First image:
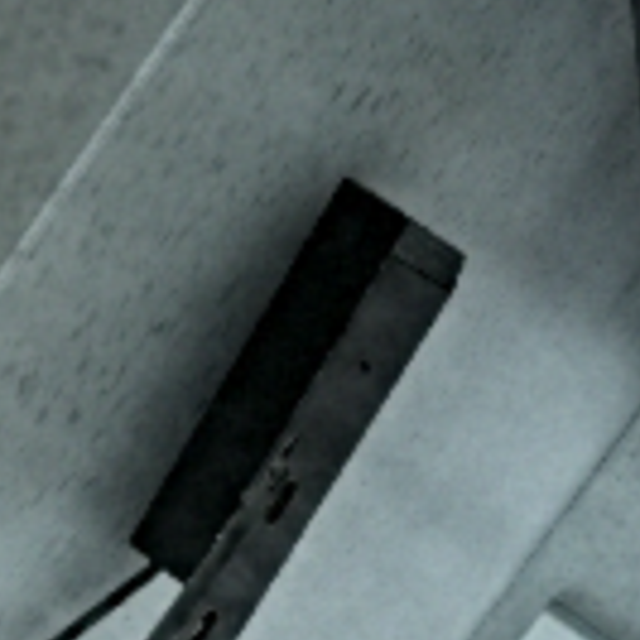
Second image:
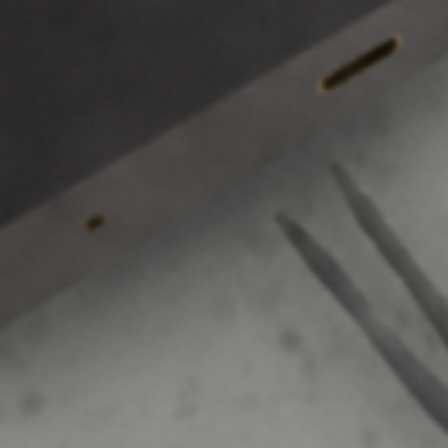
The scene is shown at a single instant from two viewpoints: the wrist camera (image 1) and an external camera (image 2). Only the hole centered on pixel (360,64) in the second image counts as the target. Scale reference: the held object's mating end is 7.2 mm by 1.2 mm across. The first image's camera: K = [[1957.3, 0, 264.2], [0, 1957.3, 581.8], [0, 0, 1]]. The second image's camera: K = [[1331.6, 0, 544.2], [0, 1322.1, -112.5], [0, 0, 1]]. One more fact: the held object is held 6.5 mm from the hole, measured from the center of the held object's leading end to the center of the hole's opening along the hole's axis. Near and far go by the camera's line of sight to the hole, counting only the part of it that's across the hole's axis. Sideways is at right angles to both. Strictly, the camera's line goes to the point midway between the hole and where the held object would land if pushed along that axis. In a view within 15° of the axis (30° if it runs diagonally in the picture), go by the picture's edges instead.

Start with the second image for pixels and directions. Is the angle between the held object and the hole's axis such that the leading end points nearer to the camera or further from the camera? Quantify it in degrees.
nearer, 2 deg

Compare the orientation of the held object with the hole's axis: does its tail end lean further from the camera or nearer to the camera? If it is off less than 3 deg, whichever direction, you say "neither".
neither

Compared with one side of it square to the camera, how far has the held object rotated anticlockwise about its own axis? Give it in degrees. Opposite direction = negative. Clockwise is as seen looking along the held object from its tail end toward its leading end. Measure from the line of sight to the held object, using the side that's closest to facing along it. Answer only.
5

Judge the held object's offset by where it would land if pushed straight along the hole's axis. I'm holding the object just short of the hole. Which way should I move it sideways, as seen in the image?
Right.

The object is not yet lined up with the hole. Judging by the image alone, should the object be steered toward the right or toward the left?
Toward the right

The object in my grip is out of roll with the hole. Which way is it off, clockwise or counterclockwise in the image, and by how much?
Counterclockwise, by 17°.

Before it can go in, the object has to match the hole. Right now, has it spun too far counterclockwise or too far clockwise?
counterclockwise
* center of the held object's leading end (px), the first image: [292, 452]
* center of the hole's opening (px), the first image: [281, 503]
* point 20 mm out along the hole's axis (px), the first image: [261, 540]
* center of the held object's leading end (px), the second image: [306, 190]
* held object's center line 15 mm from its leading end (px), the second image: [406, 318]
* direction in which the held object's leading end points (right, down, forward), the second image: [-0.62, -0.53, 0.58]
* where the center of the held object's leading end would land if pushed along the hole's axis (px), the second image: [268, 142]
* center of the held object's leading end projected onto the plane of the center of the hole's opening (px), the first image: [298, 441]
